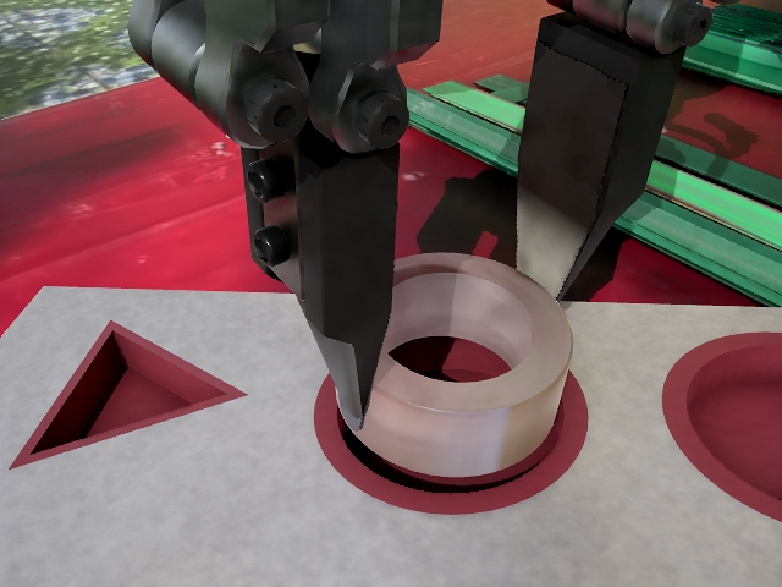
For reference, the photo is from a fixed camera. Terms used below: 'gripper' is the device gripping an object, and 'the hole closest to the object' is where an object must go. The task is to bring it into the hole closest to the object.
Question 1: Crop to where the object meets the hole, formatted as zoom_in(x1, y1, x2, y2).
zoom_in(260, 177, 670, 587)
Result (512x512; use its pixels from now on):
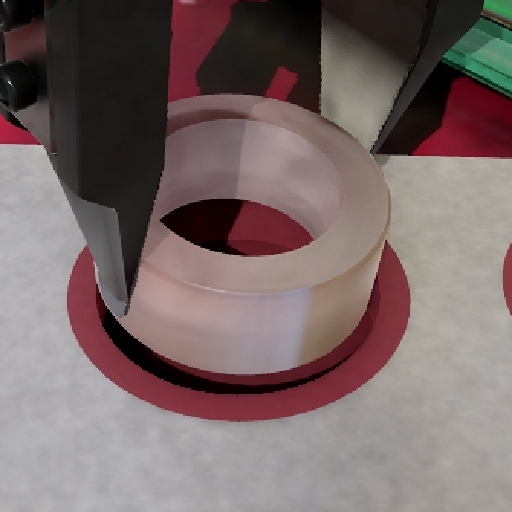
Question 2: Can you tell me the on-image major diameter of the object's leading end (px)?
278 px
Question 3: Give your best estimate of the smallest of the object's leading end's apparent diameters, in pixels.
204 px
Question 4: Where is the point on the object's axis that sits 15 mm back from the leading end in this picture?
(241,190)
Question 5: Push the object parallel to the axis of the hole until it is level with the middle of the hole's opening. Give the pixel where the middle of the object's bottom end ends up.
(232,283)
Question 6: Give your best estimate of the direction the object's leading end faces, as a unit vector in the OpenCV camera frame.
[-0.04, 0.76, 0.65]
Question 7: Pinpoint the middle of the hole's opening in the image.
(236,283)
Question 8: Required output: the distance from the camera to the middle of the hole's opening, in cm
15.1 cm
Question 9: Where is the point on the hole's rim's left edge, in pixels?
(96,284)
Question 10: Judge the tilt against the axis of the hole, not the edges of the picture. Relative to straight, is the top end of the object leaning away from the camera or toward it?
It leans 5 degrees toward the camera.
